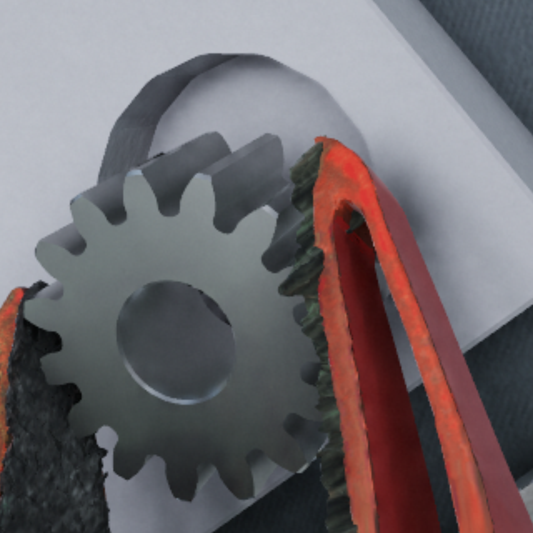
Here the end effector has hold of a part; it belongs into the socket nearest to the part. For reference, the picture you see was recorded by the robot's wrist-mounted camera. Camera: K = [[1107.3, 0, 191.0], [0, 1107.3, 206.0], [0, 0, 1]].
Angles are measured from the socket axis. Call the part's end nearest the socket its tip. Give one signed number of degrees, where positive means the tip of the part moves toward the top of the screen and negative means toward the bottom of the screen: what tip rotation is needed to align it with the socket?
-8
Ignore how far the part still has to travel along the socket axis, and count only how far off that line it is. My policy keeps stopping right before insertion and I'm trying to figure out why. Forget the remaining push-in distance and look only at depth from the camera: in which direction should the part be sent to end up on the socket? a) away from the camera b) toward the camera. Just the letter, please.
a
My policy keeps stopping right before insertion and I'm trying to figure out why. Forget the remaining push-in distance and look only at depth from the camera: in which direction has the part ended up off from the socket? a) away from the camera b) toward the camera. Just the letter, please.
b
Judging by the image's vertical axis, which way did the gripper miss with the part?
Down
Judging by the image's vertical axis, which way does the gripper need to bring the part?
Up
